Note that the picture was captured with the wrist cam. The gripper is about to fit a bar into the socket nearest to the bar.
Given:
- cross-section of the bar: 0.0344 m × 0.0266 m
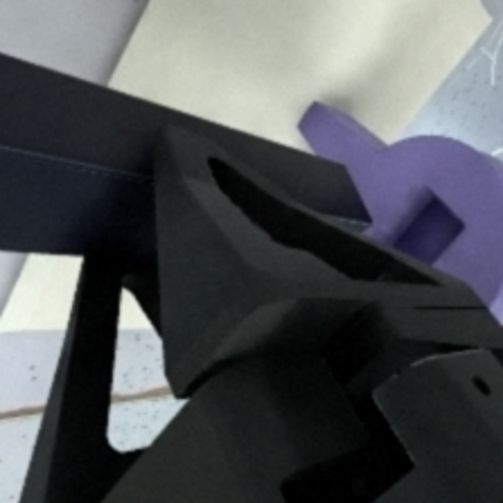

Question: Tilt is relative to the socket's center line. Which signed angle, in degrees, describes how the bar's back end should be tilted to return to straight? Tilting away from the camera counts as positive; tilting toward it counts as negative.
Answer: +3.2°

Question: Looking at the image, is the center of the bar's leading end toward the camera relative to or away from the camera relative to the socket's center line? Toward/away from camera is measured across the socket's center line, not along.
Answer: Away

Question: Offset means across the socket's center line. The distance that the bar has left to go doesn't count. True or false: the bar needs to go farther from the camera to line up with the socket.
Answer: False

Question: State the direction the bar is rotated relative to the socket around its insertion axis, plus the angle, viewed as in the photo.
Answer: clockwise, 15.1°

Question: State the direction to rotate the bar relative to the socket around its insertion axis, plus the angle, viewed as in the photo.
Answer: counterclockwise, 15.1°

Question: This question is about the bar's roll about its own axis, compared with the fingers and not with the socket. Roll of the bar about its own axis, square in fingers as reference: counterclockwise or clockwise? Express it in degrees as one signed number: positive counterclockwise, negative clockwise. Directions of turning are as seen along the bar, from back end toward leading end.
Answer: -13.1

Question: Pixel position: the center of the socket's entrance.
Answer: (412, 235)

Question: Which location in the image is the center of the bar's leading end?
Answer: (326, 218)

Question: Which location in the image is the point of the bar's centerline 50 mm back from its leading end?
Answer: (223, 199)

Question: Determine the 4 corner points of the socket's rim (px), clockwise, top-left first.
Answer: (419, 178), (466, 226), (405, 294), (366, 244)

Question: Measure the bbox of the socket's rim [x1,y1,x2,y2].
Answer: [366, 178, 466, 294]

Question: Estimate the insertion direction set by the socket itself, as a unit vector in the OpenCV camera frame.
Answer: [0.69, 0.15, 0.71]

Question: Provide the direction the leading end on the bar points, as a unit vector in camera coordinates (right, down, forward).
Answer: [0.65, 0.14, 0.74]

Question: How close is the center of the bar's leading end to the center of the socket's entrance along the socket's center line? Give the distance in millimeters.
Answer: 34 mm

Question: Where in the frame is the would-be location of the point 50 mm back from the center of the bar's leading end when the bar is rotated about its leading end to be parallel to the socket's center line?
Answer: (218, 198)

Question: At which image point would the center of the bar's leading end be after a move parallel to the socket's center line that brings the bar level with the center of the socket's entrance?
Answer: (380, 228)
